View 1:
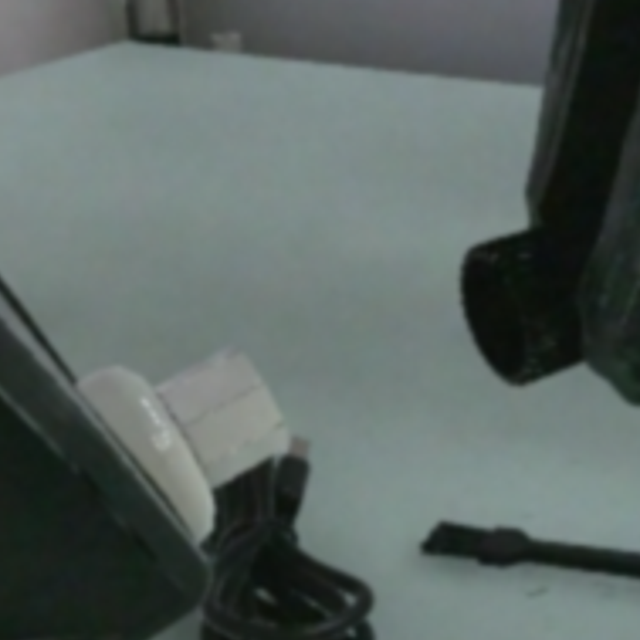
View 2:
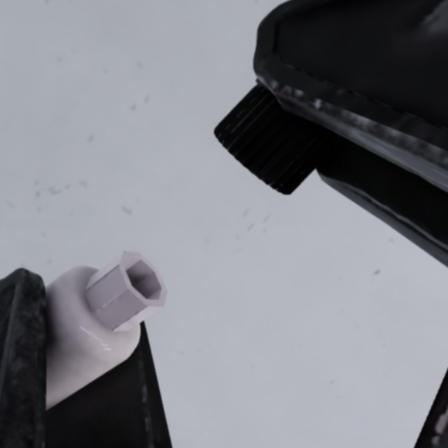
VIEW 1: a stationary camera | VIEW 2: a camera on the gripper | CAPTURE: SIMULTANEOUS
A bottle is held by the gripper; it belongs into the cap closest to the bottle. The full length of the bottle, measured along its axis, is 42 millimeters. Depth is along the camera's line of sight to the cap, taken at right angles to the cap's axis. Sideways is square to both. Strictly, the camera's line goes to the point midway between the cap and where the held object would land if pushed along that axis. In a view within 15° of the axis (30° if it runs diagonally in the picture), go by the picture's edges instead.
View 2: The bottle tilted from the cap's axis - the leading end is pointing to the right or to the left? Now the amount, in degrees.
Right, 8°
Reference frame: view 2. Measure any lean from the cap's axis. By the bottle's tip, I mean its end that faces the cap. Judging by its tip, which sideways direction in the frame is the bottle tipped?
Right
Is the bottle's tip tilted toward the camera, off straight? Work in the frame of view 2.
Yes.
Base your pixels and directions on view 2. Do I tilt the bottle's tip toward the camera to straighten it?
No.
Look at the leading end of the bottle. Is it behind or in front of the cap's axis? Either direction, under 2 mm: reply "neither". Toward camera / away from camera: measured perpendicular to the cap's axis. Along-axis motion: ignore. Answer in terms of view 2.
neither
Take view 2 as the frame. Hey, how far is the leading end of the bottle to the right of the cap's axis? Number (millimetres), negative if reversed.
0.5
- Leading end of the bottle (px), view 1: (260, 395)
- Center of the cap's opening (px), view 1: (493, 317)
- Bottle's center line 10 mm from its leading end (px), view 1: (175, 443)
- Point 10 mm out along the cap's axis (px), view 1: (412, 346)
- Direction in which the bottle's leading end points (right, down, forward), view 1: [0.85, -0.48, 0.21]
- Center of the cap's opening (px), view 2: (250, 162)
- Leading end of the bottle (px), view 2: (143, 278)
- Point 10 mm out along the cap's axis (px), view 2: (208, 206)
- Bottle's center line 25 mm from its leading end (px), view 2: (58, 340)
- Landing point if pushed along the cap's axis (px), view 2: (252, 164)
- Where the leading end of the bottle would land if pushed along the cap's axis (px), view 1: (494, 314)
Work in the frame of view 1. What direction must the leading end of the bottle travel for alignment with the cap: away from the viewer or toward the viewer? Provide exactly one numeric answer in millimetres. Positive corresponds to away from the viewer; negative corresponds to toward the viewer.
0.4
